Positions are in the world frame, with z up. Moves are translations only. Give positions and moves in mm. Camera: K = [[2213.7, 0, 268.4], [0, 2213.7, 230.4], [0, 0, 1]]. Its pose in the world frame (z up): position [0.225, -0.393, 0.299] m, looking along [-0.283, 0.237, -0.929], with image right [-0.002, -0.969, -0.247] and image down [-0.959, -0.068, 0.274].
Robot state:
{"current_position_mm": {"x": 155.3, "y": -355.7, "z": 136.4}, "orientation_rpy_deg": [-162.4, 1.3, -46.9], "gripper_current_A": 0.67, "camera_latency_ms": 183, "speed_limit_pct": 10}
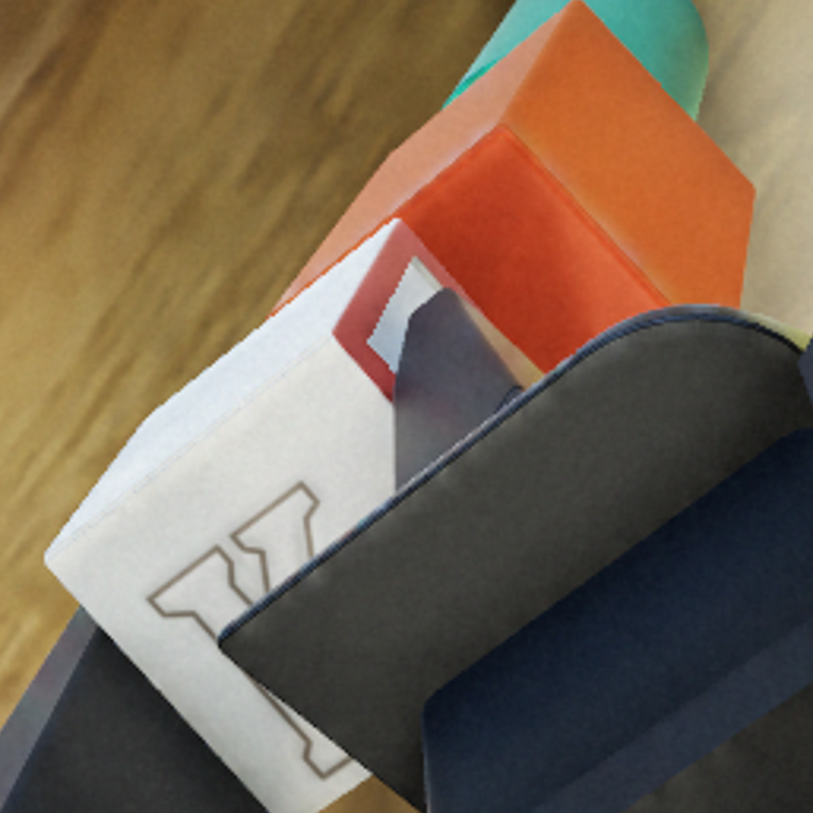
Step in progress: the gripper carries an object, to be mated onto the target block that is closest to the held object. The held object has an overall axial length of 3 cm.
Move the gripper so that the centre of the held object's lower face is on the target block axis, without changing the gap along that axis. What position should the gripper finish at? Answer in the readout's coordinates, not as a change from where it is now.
{"x": 162.3, "y": -364.3, "z": 136.4}
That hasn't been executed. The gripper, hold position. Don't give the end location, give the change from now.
{"x": 0.0, "y": 0.0, "z": 0.0}
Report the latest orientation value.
[-162.4, 1.3, -46.9]
